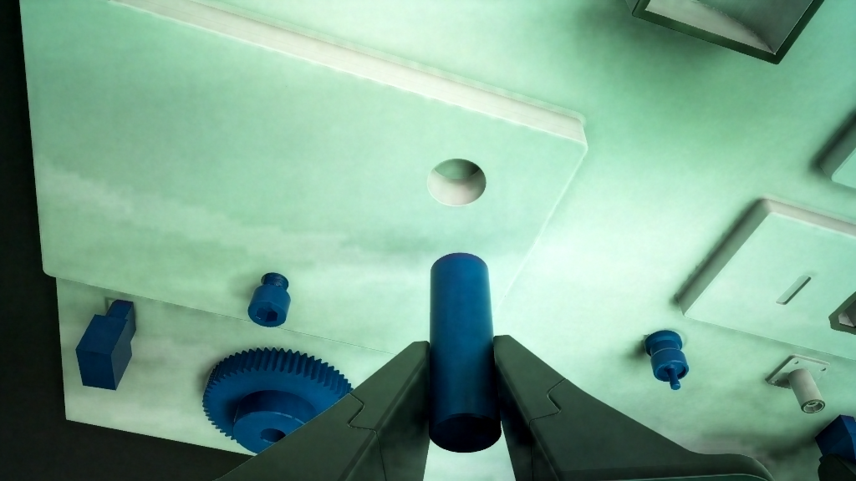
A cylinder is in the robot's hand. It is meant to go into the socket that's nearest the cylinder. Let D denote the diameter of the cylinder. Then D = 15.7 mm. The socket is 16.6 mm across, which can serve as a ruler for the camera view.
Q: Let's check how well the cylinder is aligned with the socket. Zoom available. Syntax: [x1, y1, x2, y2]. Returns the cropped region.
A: [170, 11, 640, 481]
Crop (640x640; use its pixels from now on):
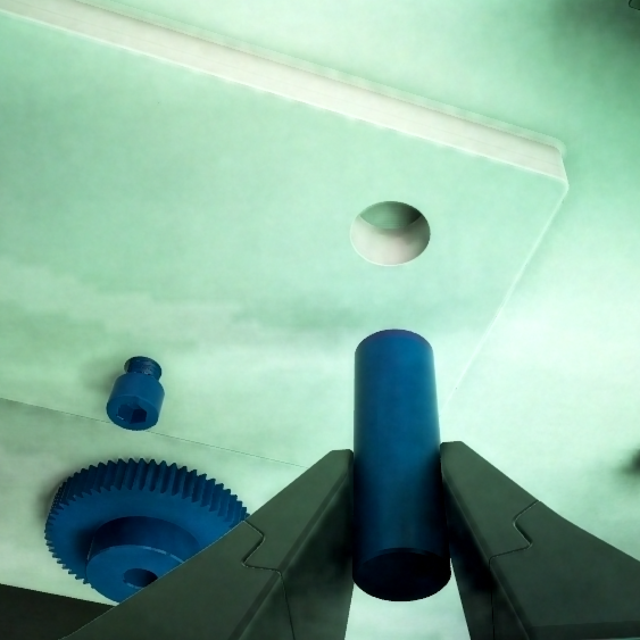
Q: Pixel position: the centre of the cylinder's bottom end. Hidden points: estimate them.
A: [394, 355]
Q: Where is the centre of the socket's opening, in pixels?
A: [390, 234]
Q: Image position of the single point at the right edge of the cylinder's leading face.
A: [433, 355]
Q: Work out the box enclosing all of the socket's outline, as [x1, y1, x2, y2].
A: [350, 201, 429, 265]
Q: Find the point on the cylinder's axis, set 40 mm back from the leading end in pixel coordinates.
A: [400, 529]
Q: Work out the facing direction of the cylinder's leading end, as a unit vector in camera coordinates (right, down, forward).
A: [0.01, -0.68, 0.73]
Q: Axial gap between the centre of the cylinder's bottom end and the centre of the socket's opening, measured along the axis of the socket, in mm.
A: 27.4 mm
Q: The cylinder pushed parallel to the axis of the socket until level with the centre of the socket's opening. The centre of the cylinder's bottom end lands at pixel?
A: [393, 269]
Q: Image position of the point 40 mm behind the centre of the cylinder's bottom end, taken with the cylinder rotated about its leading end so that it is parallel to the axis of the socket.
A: [394, 524]
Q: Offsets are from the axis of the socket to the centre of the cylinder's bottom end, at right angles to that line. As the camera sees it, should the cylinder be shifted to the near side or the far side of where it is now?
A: the near side
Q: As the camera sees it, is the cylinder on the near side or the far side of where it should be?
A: the far side
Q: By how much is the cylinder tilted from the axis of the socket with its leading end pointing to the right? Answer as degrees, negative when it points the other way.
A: -1
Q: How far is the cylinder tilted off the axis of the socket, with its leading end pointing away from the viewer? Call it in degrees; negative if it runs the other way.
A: -2
